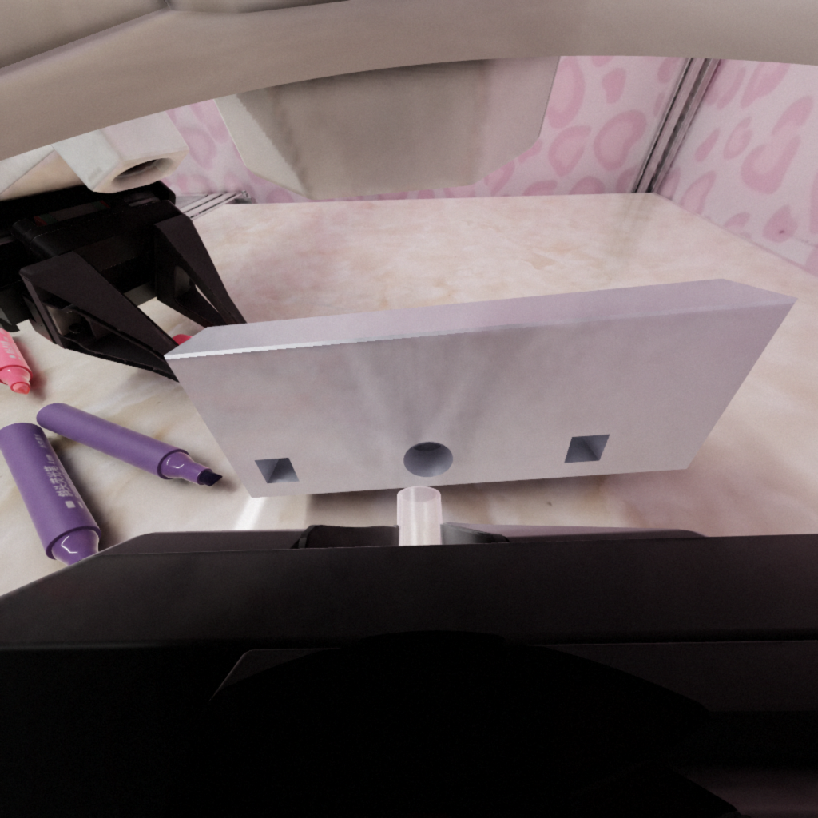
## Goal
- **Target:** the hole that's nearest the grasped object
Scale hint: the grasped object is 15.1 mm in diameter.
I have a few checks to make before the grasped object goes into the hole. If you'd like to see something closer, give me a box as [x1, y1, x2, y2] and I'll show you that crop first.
[340, 410, 480, 550]
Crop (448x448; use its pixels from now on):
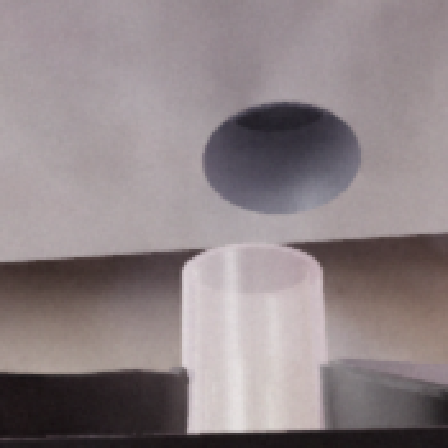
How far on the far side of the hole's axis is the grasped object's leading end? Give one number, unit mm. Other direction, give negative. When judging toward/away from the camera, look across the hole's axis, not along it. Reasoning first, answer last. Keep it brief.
Leading end at (251, 271), hole at (281, 161)
Gap along the axis ≈ 5.1 mm
Pushed straight in, it lands at (250, 235)
Its miss has a component of 72.4 px farther from the camera
Scale that way ≈ 6.24 px/mm
Offset = 72.4 / 6.24 = 11.6 mm
So: 11.6
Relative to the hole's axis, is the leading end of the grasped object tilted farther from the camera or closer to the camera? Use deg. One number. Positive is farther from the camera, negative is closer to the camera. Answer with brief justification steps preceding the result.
Leading end at (251, 271)
10 mm back along its center line: (254, 365)
If it were straight, that would be at (255, 352)
The difference has a component of 15.8 px farther from the camera
At about 5.8 px/mm, that's 15.8 / 5.8 = 2.7 mm
Its tail end leans asin(2.7 / 10) = 16° that way, so its leading end points closer to the camera
So: -16
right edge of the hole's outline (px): (361, 156)
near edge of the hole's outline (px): (279, 102)
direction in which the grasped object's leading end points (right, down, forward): [-0.01, -0.78, 0.62]
